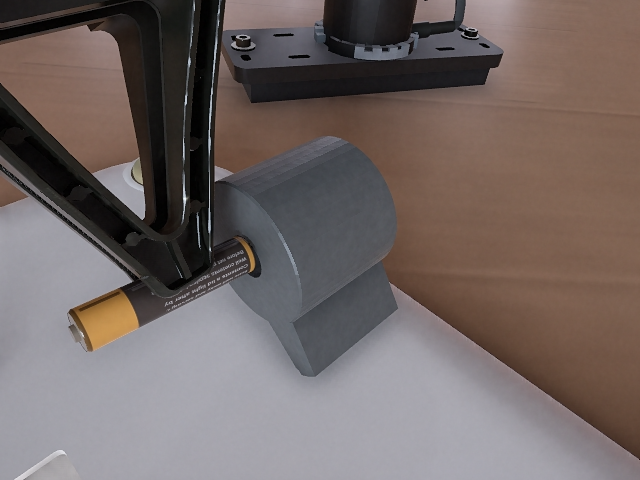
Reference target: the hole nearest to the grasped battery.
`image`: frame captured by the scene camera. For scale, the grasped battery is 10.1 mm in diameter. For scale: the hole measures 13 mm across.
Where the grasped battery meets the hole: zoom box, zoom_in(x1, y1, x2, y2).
zoom_in(80, 150, 290, 360)
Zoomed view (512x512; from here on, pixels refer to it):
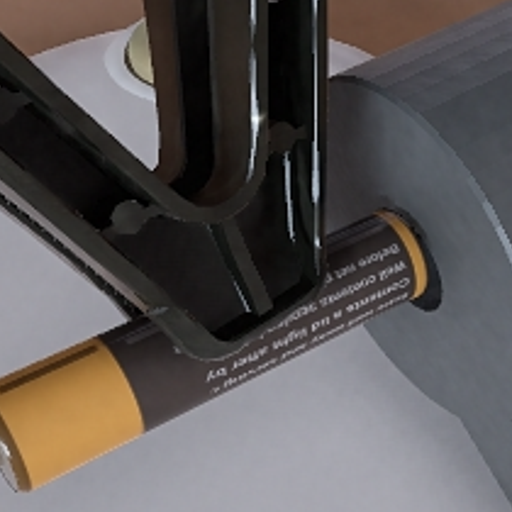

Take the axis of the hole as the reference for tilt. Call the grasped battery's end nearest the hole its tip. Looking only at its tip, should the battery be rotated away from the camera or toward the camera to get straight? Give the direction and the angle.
Toward the camera, 2°

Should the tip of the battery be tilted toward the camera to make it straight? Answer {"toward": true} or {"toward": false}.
{"toward": true}

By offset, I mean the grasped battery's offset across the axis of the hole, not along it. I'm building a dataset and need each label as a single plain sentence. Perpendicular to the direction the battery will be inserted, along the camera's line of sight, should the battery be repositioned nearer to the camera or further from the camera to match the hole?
It should be repositioned further from the camera.

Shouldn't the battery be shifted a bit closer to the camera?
No

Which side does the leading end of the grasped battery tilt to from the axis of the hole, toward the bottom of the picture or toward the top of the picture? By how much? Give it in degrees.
down, 3°

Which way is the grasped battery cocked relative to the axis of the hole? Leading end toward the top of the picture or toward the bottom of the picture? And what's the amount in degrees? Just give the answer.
down, 3°

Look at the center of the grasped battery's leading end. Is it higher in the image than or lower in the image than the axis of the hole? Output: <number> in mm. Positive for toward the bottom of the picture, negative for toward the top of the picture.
-1.0
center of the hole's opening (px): [405, 260]
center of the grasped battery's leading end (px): [404, 250]
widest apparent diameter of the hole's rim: 116 px
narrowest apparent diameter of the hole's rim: 49 px
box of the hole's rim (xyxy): [371, 208, 442, 311]
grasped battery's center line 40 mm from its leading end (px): [36, 424]
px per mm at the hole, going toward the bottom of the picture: 8.9
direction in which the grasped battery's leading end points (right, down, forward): [0.72, -0.37, 0.58]
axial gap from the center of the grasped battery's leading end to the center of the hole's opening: 1.1 mm
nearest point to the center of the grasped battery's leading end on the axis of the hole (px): [397, 264]
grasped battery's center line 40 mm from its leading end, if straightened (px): [47, 449]
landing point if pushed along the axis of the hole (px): [412, 246]
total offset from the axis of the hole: 3.5 mm
